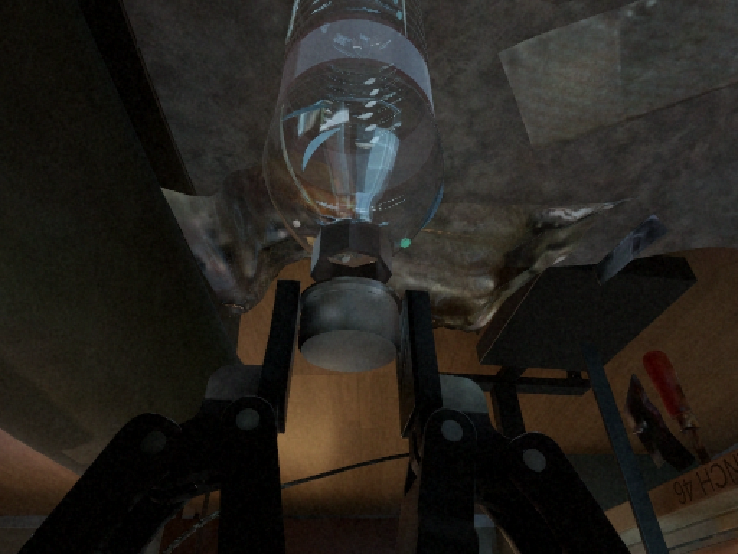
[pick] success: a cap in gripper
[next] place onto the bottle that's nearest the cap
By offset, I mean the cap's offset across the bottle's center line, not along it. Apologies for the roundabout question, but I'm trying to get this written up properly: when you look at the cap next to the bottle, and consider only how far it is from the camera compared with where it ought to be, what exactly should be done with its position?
Move it closer to the camera
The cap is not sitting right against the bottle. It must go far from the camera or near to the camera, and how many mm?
Near to the camera, by 4.3 mm.
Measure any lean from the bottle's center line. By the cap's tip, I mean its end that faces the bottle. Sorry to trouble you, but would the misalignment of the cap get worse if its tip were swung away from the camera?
No
